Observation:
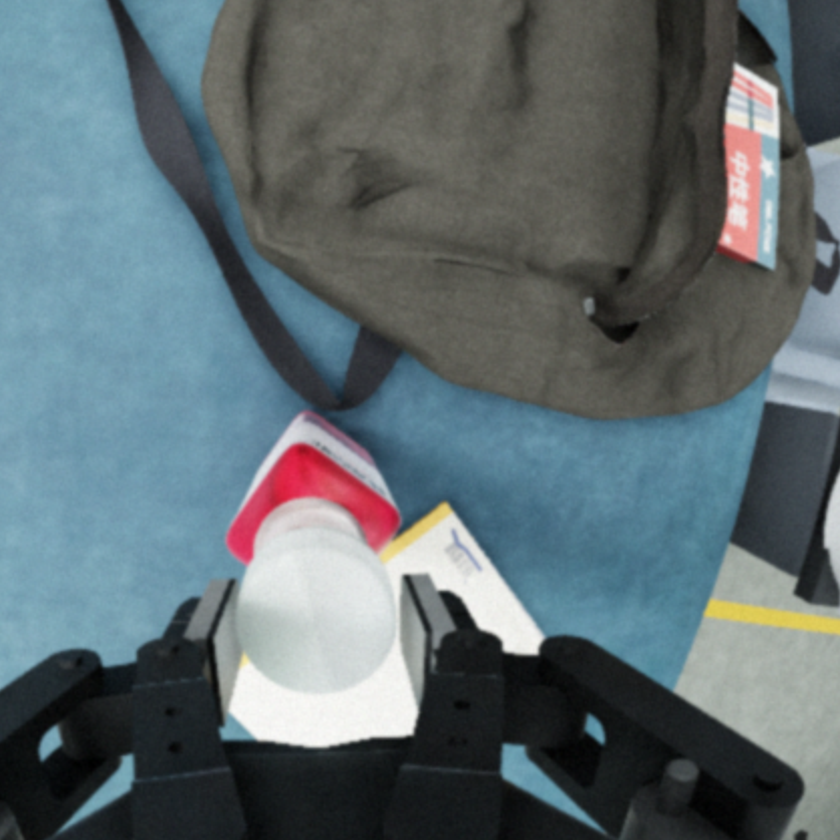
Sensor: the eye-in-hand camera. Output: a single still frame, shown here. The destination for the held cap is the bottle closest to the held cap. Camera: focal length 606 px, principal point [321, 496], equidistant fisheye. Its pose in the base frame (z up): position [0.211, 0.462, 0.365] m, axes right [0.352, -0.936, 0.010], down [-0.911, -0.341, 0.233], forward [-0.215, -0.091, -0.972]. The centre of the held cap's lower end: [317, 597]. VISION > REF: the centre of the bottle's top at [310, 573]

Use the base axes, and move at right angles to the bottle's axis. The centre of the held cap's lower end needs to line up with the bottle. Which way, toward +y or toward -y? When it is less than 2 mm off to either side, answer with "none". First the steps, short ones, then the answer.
Move to the right ≈ -2.1 mm, along [0.34, -0.94, 0.00]
Move further from the camera ≈ 4.7 mm, along [-0.94, -0.34, 0.00]
y: -2.1 × -0.94 + 4.7 × -0.34 = 0.4 mm
So: none
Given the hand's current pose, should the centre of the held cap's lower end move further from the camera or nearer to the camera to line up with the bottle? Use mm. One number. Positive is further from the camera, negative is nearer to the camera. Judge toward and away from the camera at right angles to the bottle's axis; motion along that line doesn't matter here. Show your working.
Leading end at [317, 597], bottle at [310, 573]
Gap along the axis ≈ 30.6 mm
Pushed straight on, it lands at [317, 560]
Its miss has a component of 13.6 px nearer to the camera
Scale that way ≈ 2.93 px/mm
Offset = 13.6 / 2.93 = 4.6 mm
So: +4.6
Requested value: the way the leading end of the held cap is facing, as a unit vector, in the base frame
[0.00, -0.01, -1.00]
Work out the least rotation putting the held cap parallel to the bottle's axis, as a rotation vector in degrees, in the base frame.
[1, 0, 0]
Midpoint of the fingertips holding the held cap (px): [320, 619]
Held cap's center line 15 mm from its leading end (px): [316, 621]
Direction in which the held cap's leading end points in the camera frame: [0.00, -0.23, 0.97]
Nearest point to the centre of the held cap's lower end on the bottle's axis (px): [309, 613]
